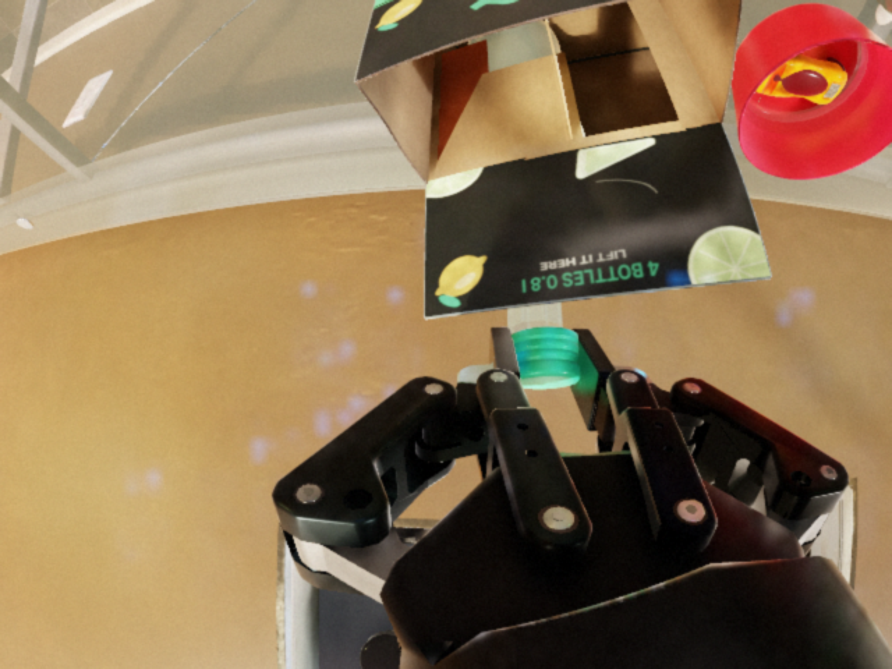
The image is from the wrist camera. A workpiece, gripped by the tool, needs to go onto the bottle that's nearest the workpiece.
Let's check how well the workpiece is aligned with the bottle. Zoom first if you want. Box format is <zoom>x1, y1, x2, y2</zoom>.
<zoom>450, 270, 590, 410</zoom>
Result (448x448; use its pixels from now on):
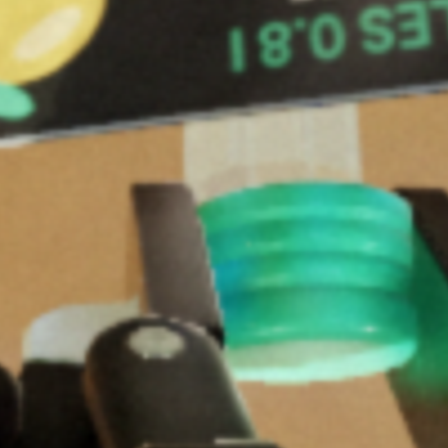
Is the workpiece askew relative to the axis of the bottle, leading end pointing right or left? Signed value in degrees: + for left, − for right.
0
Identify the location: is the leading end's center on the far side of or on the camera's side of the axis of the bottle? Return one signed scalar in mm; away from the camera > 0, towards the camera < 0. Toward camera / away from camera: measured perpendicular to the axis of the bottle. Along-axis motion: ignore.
3.0
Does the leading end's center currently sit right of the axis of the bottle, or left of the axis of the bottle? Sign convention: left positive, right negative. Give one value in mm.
-2.5
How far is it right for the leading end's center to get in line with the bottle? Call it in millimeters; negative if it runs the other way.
-2.5
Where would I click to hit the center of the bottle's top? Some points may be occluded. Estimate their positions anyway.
(275, 186)
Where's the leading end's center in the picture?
(298, 214)
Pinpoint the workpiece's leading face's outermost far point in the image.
(299, 246)
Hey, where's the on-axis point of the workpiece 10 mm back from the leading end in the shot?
(302, 300)
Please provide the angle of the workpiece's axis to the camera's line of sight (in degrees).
73
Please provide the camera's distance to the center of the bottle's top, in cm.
16.3 cm
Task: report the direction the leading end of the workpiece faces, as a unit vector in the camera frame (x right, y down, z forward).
[0.02, -0.95, 0.31]
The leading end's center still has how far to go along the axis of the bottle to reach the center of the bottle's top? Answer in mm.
2.4 mm
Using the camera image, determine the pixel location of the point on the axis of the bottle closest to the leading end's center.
(276, 207)
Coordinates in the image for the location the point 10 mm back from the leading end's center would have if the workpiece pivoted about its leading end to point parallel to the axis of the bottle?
(302, 301)
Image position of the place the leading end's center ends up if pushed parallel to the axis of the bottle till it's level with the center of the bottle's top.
(297, 193)
